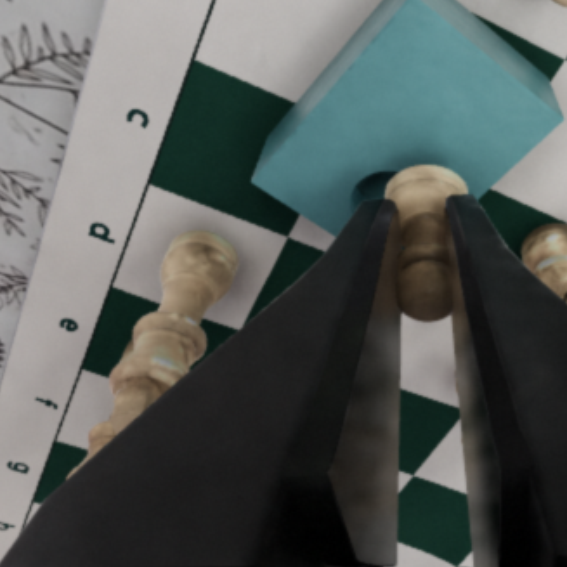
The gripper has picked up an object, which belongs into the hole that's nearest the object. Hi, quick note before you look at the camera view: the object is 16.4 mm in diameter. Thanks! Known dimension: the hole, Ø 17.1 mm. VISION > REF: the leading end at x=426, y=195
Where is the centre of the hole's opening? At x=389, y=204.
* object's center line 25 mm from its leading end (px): x=427, y=297
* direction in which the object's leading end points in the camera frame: [0.01, -0.66, 0.75]
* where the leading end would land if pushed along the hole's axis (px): x=425, y=166

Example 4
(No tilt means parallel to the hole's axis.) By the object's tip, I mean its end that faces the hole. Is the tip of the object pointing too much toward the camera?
Yes

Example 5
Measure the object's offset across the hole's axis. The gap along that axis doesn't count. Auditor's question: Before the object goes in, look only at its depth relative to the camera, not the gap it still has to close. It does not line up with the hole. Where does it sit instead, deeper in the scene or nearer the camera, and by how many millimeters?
Nearer the camera, 9.9 mm

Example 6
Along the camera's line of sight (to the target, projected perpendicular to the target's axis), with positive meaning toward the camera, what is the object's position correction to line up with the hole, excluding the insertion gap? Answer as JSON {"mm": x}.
{"mm": -9.9}

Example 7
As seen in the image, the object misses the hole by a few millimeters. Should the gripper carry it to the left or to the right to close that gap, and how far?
To the left, 7.6 mm

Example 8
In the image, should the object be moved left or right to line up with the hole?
Left
